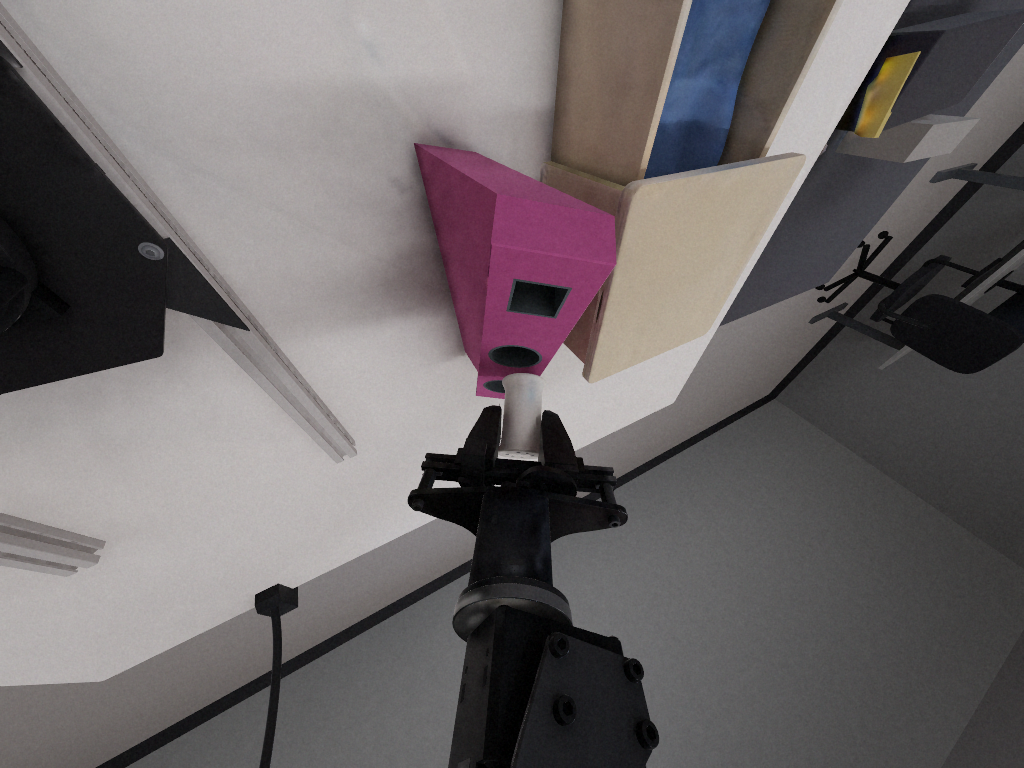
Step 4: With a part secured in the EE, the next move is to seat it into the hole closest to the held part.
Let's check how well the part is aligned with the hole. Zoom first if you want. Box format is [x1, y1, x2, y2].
[450, 310, 610, 470]
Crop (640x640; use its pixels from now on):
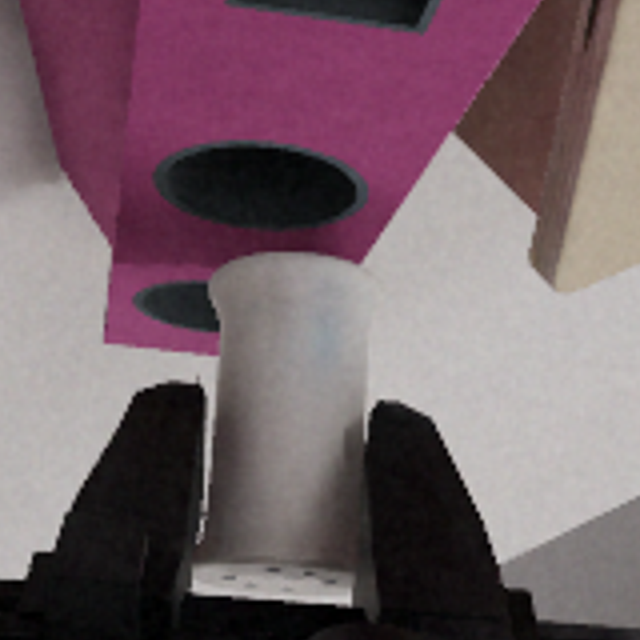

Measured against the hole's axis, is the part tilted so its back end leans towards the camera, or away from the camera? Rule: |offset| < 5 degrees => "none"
none

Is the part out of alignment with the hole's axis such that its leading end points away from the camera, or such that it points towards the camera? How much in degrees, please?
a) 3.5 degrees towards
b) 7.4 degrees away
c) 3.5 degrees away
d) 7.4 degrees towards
c

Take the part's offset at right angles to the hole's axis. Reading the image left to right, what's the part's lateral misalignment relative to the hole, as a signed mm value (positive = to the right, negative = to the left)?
+7.1 mm

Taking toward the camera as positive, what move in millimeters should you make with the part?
18.3 mm

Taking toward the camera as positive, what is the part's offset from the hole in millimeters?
-18.3 mm

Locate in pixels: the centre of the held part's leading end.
(297,286)

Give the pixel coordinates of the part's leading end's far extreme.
(293,318)

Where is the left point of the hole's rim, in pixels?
(164,182)

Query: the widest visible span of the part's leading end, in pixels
175

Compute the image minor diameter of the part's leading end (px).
69

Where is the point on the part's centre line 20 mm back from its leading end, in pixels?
(290,399)

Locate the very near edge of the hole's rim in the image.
(262,146)

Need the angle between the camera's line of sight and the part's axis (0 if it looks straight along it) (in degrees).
66.9

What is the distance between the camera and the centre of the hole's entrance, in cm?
19.1 cm

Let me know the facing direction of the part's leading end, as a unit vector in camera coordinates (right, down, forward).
[0.07, -0.92, 0.38]

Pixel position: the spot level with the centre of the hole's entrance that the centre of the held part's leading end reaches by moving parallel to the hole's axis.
(300,235)

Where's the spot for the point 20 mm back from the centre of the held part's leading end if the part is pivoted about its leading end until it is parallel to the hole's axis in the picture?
(289,401)

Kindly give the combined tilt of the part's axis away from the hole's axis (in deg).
3.5
